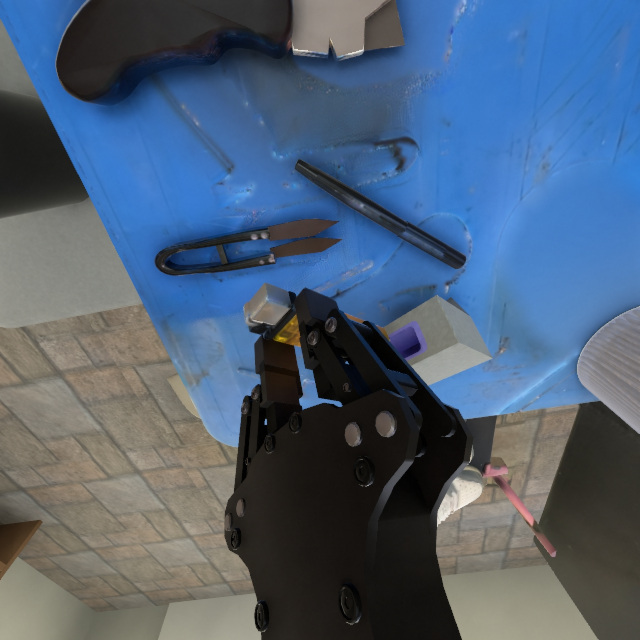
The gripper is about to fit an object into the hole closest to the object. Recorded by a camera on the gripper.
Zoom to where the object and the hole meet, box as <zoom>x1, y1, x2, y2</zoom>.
<zoom>210, 220, 460, 470</zoom>
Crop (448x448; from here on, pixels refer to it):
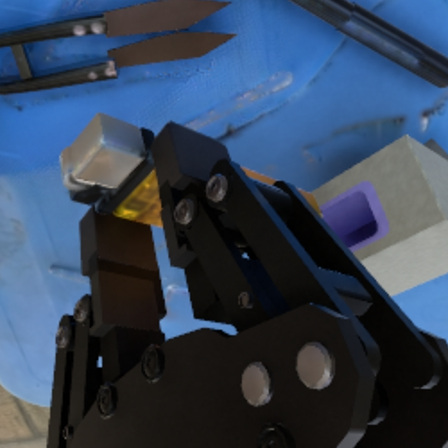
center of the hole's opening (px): [333, 229]
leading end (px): [294, 225]
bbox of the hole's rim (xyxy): [293, 187, 380, 269]
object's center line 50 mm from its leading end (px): [177, 189]
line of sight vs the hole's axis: 34°
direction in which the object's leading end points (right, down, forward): [0.74, 0.25, 0.63]
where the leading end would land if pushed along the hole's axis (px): [309, 230]

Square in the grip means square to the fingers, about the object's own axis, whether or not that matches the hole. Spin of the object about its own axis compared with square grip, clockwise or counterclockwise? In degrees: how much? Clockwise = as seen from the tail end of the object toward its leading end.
clockwise, 2°

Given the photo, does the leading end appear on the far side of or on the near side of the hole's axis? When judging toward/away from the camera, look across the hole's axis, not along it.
far side

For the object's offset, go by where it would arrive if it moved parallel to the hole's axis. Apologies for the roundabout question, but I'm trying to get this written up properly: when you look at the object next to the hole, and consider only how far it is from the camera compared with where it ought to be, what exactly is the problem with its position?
It's too far from the camera

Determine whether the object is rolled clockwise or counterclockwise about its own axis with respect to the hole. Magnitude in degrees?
counterclockwise, 6°

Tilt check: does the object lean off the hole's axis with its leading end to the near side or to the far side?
near side

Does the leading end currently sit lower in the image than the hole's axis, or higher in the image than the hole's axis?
lower
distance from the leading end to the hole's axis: 10 mm
